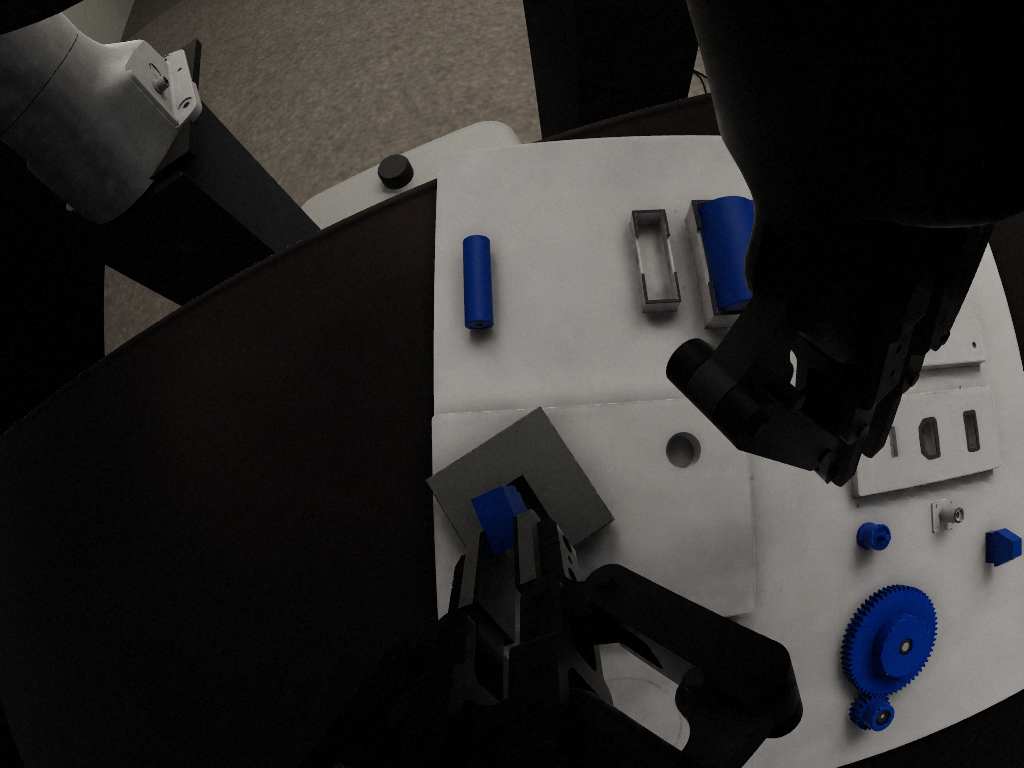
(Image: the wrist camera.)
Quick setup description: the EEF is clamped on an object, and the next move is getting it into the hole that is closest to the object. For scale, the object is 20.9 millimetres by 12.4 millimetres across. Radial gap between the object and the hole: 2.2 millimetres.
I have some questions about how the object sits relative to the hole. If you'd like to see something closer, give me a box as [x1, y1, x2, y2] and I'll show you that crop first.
[450, 450, 580, 580]
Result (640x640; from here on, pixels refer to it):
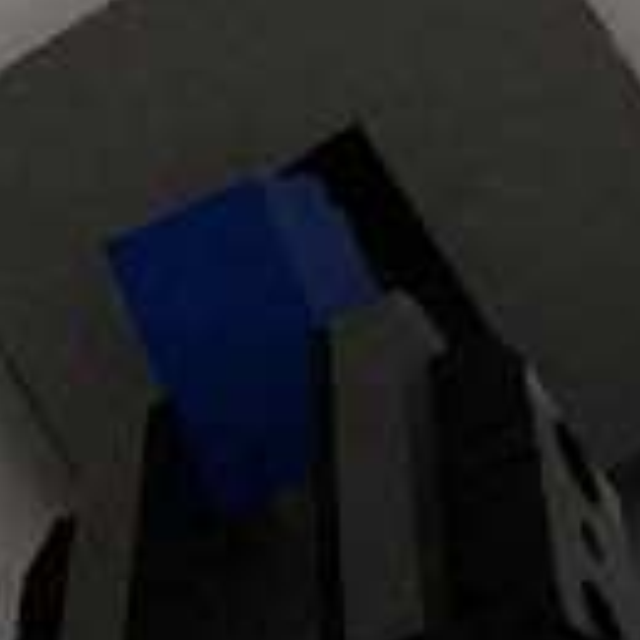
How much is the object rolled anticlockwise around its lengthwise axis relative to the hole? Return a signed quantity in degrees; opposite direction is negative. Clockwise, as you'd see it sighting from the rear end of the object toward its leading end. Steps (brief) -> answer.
Across its leading end, its midline runs from (297, 230) to (378, 420)
Matched to the hole, that would run from (283, 237) to (392, 412)
So it's rolled about 9° clockwise
Answer: -9
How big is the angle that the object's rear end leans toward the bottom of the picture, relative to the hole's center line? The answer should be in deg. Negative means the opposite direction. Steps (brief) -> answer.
Leading end at (337, 325)
20 mm back along its center line: (260, 342)
If it were straight, that would be at (304, 337)
The difference has a component of 5.8 px toward the bottom of the picture
At about 13.89 px/mm, that's 5.8 / 13.89 = 0.4 mm
Its rear end leans asin(0.4 / 20) = 1° that way, so its leading end points toward the top of the picture
Answer: 1
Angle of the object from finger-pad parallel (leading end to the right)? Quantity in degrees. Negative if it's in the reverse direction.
0
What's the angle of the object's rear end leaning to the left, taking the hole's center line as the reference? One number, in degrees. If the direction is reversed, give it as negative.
9
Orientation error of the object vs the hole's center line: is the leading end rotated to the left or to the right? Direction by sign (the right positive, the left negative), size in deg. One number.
9
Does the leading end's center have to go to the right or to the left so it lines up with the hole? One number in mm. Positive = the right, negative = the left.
-0.3
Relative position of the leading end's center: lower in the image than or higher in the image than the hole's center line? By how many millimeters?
lower, 1.6 mm
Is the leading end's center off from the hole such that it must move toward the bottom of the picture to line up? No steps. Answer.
no
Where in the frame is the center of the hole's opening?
(353, 299)
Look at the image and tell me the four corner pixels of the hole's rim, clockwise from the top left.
(191, 226), (356, 121), (518, 371), (349, 477)
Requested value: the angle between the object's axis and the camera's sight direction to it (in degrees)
16°
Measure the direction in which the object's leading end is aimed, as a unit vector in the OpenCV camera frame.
[0.29, 0.19, 0.94]
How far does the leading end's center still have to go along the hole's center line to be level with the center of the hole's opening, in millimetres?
Hard to tell from nearly end-on: roughly 9 to 31 mm. A look from the side would settle it.
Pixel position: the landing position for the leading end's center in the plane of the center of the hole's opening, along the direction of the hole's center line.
(356, 318)
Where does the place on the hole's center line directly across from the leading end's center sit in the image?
(334, 305)
